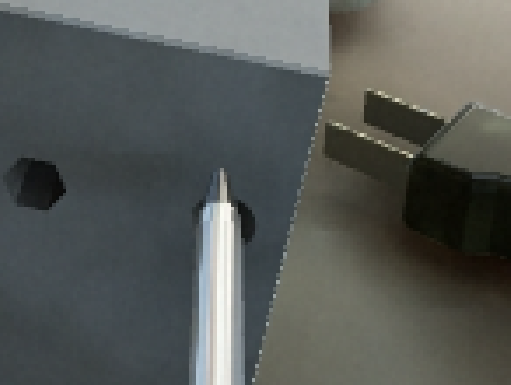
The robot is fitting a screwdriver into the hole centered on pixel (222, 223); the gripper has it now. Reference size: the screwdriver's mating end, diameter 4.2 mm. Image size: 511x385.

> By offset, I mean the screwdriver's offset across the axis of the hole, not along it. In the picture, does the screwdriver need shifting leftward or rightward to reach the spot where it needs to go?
It needs shifting rightward.

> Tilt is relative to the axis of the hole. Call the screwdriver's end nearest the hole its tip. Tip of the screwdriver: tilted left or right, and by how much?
Left by 4°

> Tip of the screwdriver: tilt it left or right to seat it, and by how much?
Right by 4°

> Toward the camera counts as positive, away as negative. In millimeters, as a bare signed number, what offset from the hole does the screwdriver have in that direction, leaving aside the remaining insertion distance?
8.0

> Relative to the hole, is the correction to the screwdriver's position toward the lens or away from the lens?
Away from the lens

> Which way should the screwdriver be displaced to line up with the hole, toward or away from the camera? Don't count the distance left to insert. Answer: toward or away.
away
